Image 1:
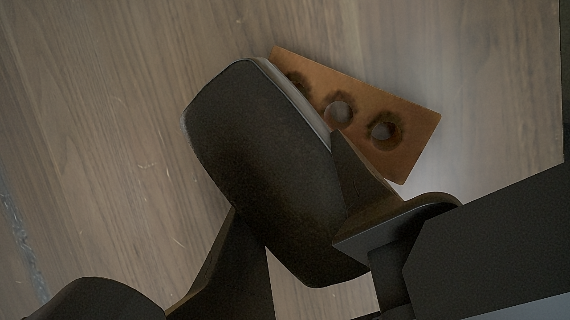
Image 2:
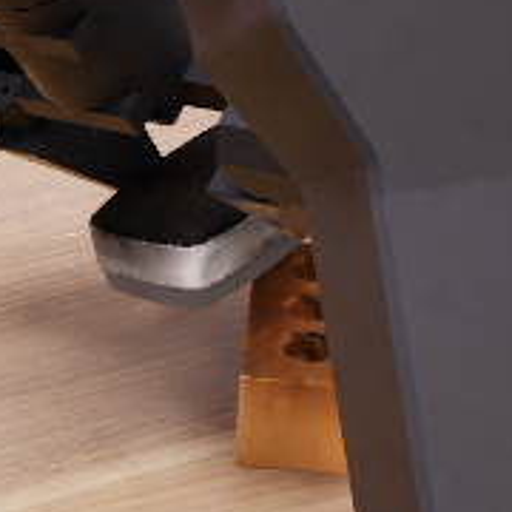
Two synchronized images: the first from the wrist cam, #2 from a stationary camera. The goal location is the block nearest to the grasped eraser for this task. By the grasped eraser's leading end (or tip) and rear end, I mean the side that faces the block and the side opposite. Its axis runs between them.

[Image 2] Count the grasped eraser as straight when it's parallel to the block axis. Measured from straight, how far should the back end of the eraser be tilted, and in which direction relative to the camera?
2°, toward the camera

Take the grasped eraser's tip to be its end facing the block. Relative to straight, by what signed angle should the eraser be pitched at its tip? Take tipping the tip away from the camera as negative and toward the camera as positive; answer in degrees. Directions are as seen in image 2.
-2°

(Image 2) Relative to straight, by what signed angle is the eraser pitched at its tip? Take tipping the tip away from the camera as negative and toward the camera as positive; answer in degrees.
+2°

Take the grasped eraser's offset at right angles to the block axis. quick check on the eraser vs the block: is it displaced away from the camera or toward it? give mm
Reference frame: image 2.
away from the camera, 8.4 mm

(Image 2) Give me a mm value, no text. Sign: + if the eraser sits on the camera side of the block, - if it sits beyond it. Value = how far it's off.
-8.4

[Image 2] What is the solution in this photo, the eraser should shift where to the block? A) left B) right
B

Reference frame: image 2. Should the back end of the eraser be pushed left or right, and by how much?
Right, 10°

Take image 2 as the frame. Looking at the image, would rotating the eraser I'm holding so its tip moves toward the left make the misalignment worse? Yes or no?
No

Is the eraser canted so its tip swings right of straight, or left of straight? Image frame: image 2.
Right
